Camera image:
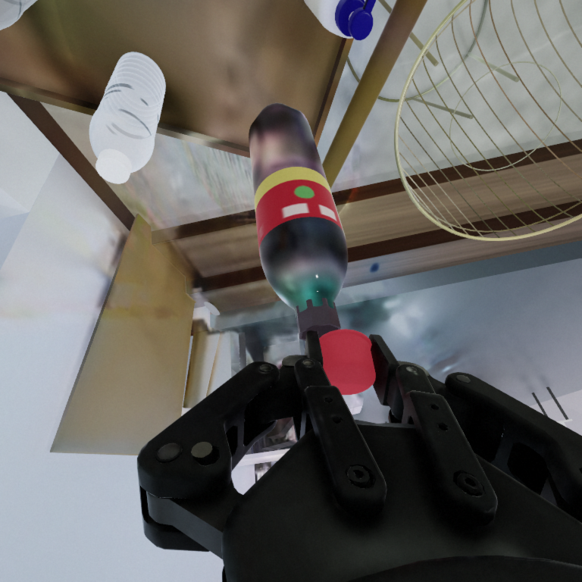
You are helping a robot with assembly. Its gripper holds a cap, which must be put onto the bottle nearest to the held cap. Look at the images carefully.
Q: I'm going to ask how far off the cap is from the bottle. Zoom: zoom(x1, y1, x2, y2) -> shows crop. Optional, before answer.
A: zoom(250, 270, 400, 420)
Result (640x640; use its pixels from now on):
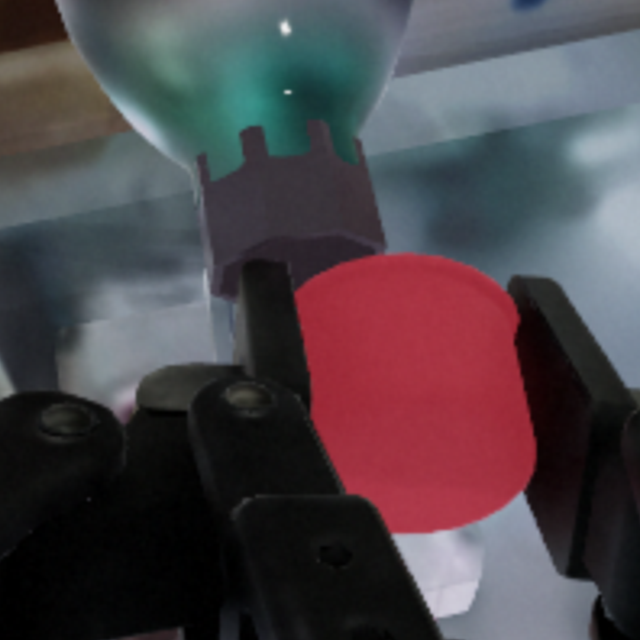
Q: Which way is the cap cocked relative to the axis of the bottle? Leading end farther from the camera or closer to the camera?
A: farther
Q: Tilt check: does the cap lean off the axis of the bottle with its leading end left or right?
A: right
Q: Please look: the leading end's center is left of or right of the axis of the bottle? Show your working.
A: Leading end at [395, 336], bottle at [296, 272]
Gap along the axis ≈ 11.9 mm
Pushed straight on, it lands at [375, 255]
Its miss has a component of 80.3 px right
Scale that way ≈ 7.18 px/mm
Offset = 80.3 / 7.18 = 11.2 mm
Final answer: right
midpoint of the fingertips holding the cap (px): [390, 330]
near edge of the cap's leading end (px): [384, 251]
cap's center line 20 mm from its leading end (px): [410, 465]
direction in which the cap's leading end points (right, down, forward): [0.05, -0.63, 0.78]
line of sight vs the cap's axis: 50°
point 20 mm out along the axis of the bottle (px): [326, 410]
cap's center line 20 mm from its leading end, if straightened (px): [433, 485]
